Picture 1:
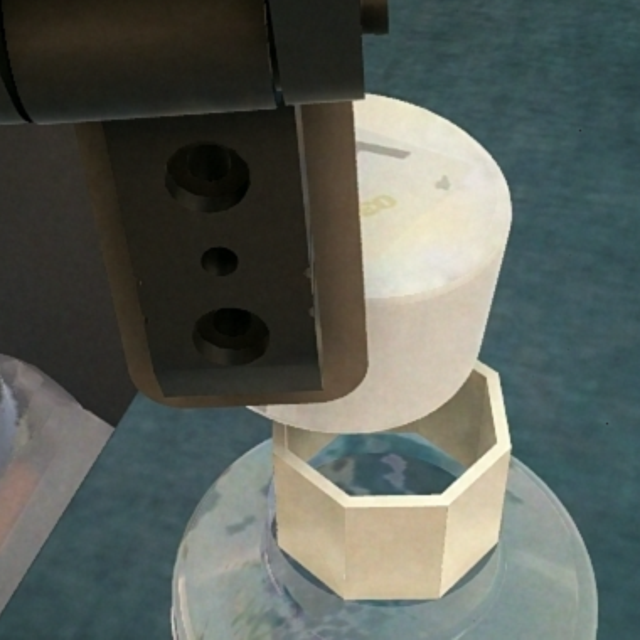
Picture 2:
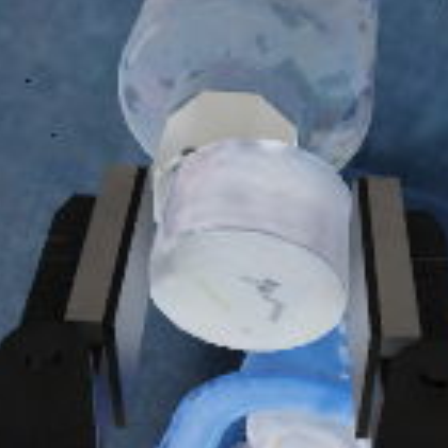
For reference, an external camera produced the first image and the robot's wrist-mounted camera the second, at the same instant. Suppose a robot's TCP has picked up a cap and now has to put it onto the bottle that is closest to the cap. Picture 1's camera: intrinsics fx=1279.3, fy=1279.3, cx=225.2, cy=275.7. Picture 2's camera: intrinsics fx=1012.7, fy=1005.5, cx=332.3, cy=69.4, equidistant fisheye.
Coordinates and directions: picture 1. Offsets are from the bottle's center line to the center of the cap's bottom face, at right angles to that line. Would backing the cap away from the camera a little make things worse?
Yes
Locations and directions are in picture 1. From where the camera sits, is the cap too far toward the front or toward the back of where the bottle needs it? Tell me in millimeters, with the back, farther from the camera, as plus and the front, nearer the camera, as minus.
+8.3 mm
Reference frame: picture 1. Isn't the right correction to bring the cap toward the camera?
Yes
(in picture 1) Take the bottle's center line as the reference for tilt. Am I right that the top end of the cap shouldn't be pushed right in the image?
Yes
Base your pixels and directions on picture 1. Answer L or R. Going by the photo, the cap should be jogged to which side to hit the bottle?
R
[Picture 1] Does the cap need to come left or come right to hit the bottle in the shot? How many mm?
Right, 6.2 mm
